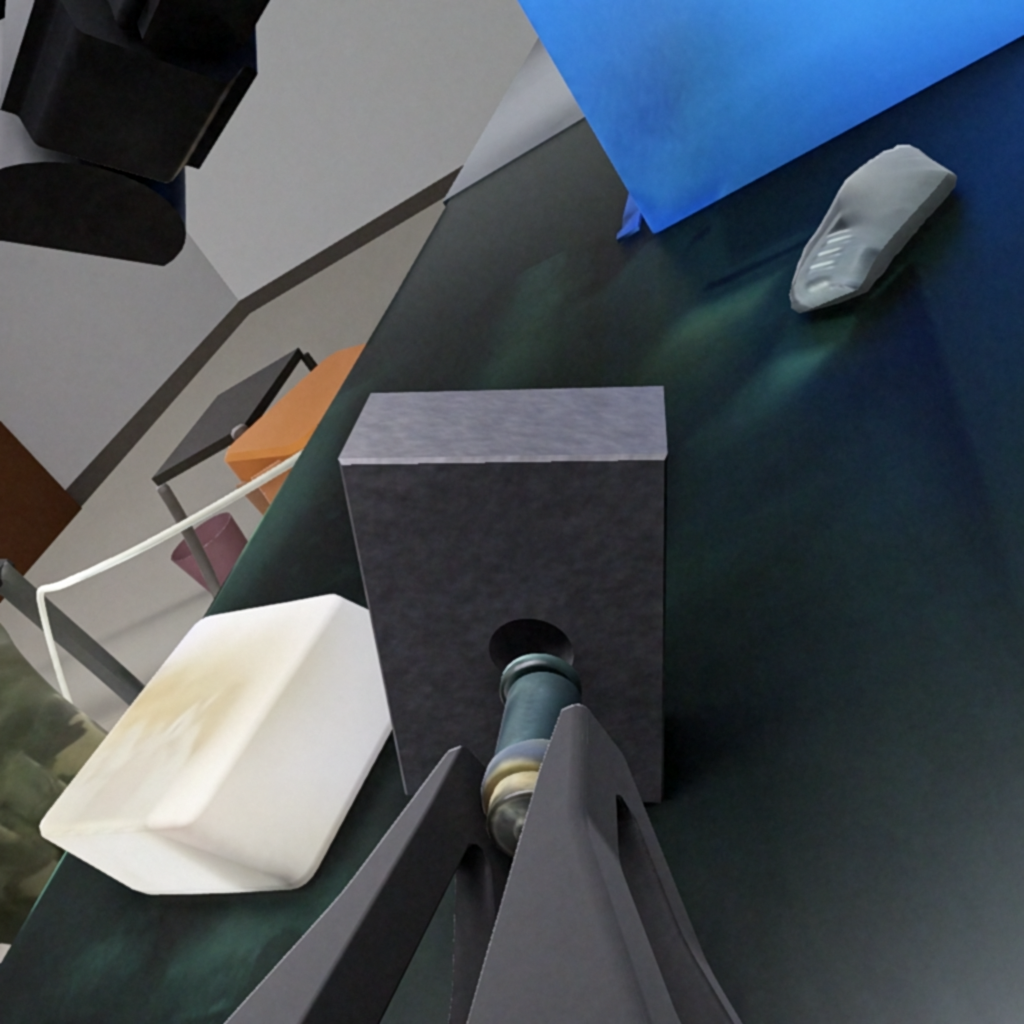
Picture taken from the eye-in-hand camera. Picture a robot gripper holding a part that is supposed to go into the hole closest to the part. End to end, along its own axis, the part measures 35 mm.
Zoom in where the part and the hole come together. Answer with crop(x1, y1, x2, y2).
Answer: crop(380, 530, 790, 940)
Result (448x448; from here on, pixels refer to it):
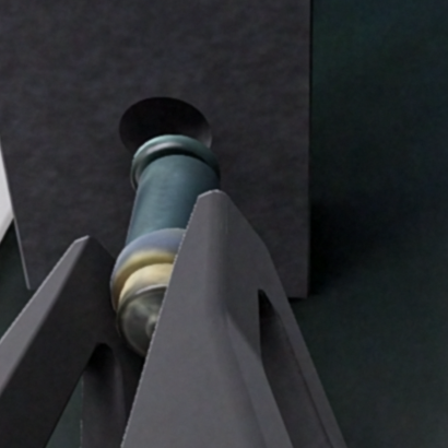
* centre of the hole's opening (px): [165, 133]
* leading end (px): [176, 169]
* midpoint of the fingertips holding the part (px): [168, 241]
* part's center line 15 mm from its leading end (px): [169, 233]
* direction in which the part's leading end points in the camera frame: [0.10, -0.48, 0.87]
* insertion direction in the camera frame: [0.10, -0.55, 0.83]
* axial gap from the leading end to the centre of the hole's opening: 13 mm
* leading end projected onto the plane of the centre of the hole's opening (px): [182, 116]

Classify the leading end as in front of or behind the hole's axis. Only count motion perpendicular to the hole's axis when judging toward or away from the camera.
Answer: in front

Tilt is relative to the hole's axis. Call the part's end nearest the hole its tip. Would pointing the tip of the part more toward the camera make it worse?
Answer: No

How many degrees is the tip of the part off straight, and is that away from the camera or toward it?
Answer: 5°, away from the camera
